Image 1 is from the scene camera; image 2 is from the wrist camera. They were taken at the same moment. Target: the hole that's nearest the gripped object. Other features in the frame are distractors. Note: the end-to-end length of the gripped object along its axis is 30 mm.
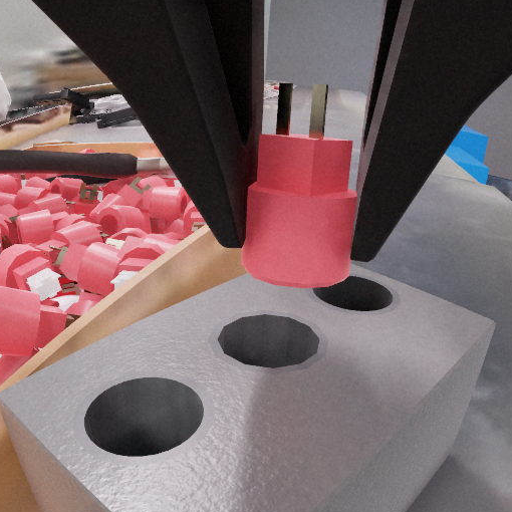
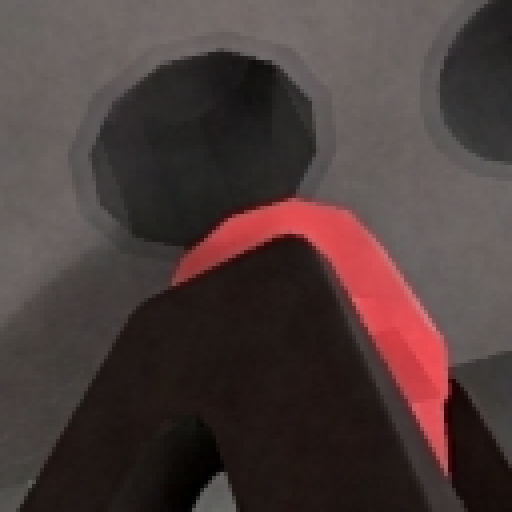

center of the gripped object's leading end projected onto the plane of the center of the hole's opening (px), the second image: (225, 189)
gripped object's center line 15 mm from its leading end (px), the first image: (303, 178)
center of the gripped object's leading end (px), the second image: (271, 296)
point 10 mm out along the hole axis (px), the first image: (271, 288)
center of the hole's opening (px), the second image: (205, 152)
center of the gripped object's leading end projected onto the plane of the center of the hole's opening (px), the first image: (289, 344)

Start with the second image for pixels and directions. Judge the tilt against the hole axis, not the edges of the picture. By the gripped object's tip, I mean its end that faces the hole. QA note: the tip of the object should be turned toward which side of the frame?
Right

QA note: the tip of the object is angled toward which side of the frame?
Left
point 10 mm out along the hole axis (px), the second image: (237, 226)

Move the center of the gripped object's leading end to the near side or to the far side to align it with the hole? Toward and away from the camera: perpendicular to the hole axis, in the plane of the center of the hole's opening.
near side

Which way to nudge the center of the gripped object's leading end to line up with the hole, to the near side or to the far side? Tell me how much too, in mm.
4.0 mm to the near side
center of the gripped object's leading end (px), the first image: (296, 270)
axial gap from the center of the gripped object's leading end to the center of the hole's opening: 14.1 mm
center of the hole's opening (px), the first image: (268, 338)

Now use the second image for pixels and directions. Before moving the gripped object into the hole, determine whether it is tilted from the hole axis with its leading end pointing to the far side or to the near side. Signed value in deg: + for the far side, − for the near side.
2.1

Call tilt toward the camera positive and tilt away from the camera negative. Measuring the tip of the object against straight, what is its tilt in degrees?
-2.1°
